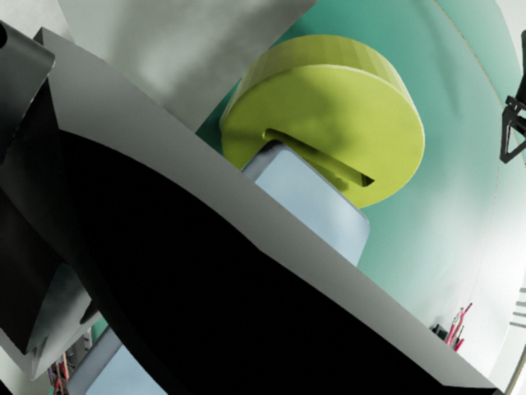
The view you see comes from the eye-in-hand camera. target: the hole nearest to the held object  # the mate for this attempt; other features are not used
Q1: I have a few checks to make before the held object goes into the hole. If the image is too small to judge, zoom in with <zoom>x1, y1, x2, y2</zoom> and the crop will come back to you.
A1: <zoom>210, 60, 440, 290</zoom>
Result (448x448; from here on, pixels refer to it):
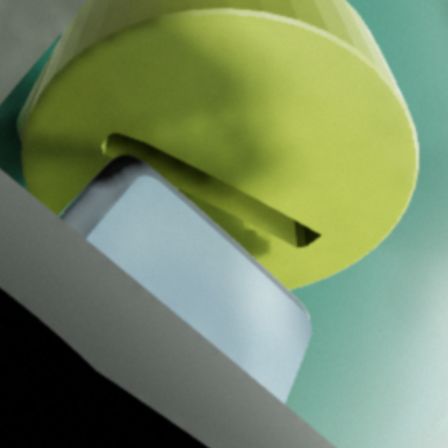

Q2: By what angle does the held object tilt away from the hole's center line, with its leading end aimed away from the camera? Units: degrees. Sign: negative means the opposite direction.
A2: 9

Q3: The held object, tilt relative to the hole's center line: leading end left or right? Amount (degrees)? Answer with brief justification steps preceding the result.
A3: Leading end at (222, 236)
20 mm back along its center line: (194, 284)
If it were straight, that would be at (221, 295)
The difference has a component of 27.4 px left
At about 3.71 px/mm, that's 27.4 / 3.71 = 7.4 mm
Its rear end leans asin(7.4 / 20) = 22° that way, so its leading end points right
Answer: 22° right

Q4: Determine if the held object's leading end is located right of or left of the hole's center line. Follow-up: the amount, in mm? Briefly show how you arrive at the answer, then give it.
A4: Leading end at (222, 236), hole at (220, 195)
Gap along the axis ≈ 14.8 mm
Pushed straight in, it lands at (221, 198)
Its miss has a component of 0.9 px right
Scale that way ≈ 3.22 px/mm
Offset = 0.9 / 3.22 = 0.3 mm
Answer: 0.3 mm right

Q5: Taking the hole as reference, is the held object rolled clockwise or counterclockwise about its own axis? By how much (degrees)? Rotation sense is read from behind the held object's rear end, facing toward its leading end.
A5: 1° counterclockwise
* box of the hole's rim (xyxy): [101, 133, 317, 247]
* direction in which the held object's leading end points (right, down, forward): [0.52, -0.67, 0.53]
